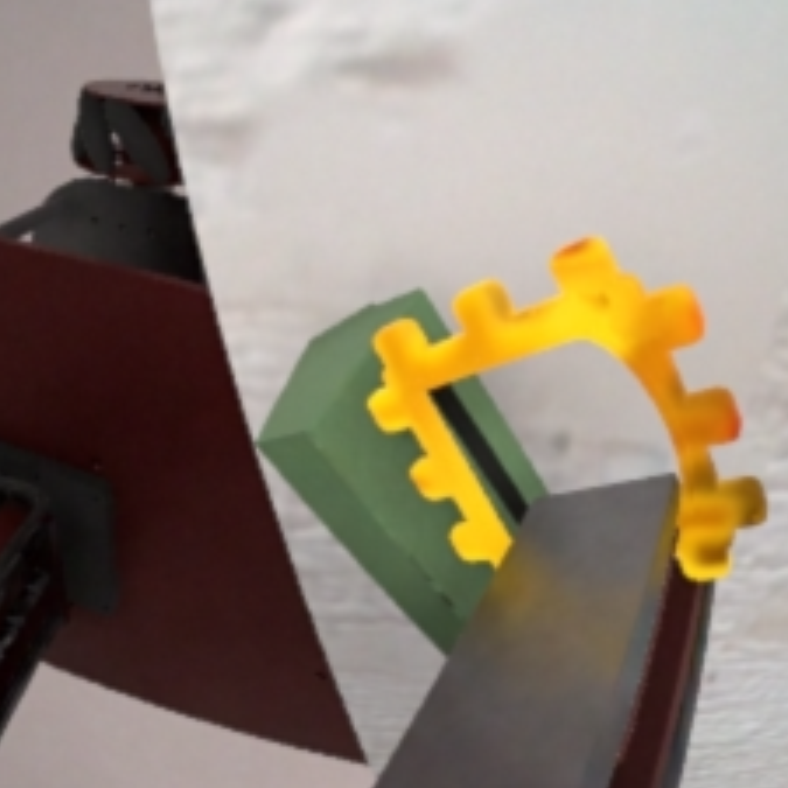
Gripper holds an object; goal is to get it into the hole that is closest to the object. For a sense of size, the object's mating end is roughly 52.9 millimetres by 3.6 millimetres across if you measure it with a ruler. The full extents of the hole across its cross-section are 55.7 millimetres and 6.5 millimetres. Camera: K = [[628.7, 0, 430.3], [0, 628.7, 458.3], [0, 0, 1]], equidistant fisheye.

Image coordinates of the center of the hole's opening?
[490, 464]
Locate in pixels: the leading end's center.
[419, 481]
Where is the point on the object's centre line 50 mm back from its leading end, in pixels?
[708, 415]
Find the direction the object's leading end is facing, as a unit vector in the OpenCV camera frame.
[-0.75, 0.19, 0.64]
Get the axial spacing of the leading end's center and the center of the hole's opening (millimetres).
9 mm
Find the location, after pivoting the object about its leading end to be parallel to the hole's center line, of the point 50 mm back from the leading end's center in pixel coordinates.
[712, 441]
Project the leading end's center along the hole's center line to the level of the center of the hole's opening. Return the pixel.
[383, 486]
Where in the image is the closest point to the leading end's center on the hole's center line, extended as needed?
[523, 460]
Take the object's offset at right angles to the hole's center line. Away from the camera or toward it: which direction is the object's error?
Toward the camera.
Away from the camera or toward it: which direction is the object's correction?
Away from the camera.
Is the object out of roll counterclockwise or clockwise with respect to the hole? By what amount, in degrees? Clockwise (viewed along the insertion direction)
clockwise, 9.0°
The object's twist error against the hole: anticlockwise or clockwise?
The twist error is clockwise.
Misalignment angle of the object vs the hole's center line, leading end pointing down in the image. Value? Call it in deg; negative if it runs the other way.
3.9
